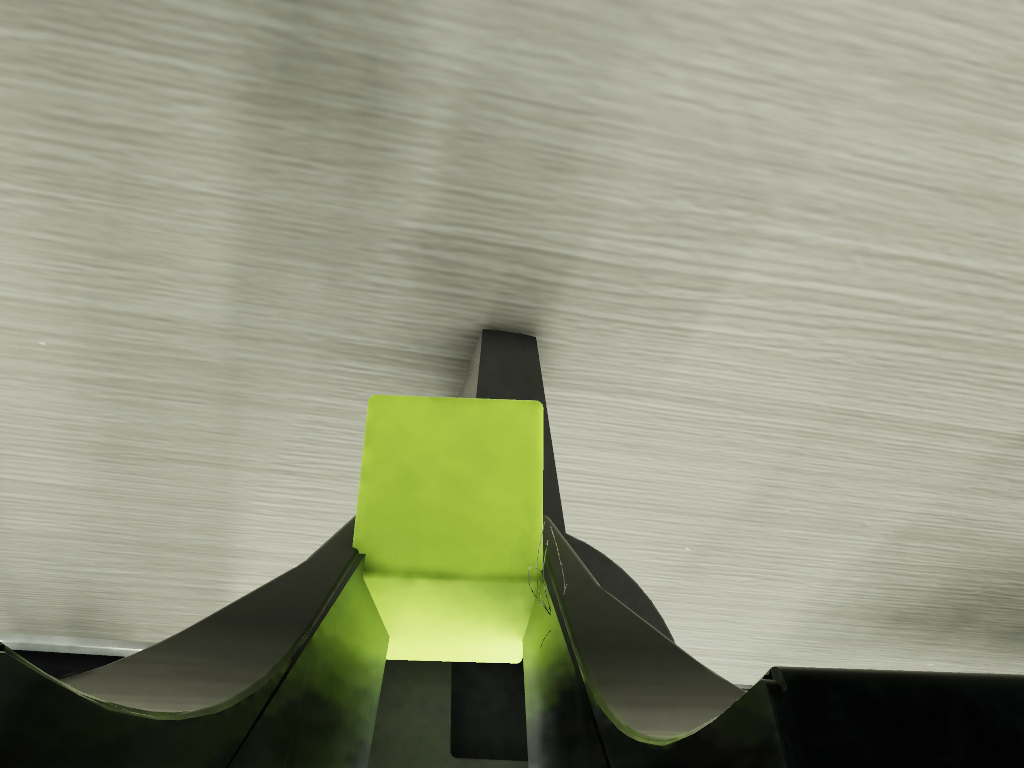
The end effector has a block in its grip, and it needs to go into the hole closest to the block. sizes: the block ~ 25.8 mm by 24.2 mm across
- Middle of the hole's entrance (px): (520, 682)
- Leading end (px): (456, 589)
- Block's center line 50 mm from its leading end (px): (451, 483)
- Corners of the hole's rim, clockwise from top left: (452, 605), (582, 616), (594, 764), (450, 757)
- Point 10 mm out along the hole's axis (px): (534, 665)
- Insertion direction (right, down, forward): [-0.26, 0.59, 0.77]
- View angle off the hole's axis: 24°
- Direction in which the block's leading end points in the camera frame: [-0.04, 0.48, 0.88]
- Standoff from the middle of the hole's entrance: 28.9 mm
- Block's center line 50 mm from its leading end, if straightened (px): (532, 439)
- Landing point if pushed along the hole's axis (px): (426, 647)
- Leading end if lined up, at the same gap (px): (563, 629)
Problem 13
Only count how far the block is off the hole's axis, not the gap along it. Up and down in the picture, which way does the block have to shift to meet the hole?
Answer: Down
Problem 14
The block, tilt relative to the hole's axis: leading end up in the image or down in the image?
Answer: Up
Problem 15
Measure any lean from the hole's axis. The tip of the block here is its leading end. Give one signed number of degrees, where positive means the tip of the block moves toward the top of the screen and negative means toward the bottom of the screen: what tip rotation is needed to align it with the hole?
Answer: -9
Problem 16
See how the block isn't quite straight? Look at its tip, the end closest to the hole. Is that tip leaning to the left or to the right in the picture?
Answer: Right
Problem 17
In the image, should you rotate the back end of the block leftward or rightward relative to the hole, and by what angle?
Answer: Rightward, 12°
